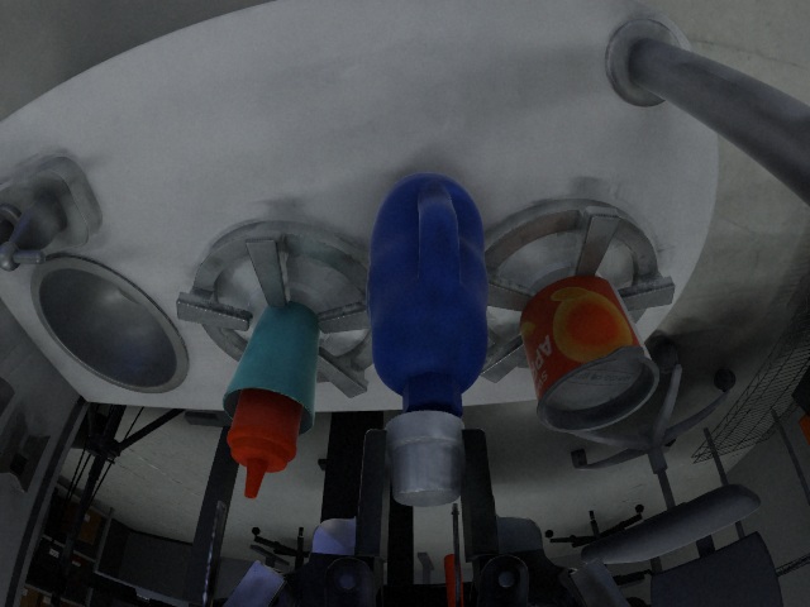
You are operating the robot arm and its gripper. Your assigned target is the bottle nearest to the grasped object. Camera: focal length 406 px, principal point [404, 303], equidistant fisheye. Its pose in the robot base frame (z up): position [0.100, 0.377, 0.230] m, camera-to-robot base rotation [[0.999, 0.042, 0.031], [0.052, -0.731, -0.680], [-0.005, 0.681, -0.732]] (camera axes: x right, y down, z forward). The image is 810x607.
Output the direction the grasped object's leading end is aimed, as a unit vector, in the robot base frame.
[-0.01, 0.06, -1.00]
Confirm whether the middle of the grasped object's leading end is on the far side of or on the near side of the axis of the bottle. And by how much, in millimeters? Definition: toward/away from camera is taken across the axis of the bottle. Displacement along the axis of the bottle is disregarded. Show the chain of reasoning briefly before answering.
Leading end at [424, 427], bottle at [432, 416]
Gap along the axis ≈ 5.6 mm
Pushed straight on, it lands at [424, 412]
Its miss has a component of 4.2 px to the near side
Scale that way ≈ 1.59 px/mm
Offset = 4.2 / 1.59 = 2.6 mm
Final answer: Near side, 2.6 mm
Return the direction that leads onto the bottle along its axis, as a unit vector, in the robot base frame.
[0.00, 0.00, -1.00]
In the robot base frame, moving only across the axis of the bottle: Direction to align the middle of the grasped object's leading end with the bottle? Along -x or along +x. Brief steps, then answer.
Move right ≈ 2.7 mm, along [0.99, 0.12, 0.00]
Move to the far side ≈ 2.6 mm, along [0.12, -0.99, 0.00]
x: 2.7 × 0.99 + 2.6 × 0.12 = 3.0 mm
Final answer: +x
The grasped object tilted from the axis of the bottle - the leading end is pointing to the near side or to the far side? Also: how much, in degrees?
Near side, 4°
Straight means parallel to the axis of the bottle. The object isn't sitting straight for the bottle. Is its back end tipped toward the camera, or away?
Away
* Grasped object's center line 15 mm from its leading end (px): [425, 472]
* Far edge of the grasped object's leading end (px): [425, 443]
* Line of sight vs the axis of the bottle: 59°
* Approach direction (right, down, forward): [0.01, -0.68, 0.73]
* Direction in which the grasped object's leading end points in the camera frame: [0.00, -0.73, 0.69]
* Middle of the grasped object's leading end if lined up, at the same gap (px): [433, 431]
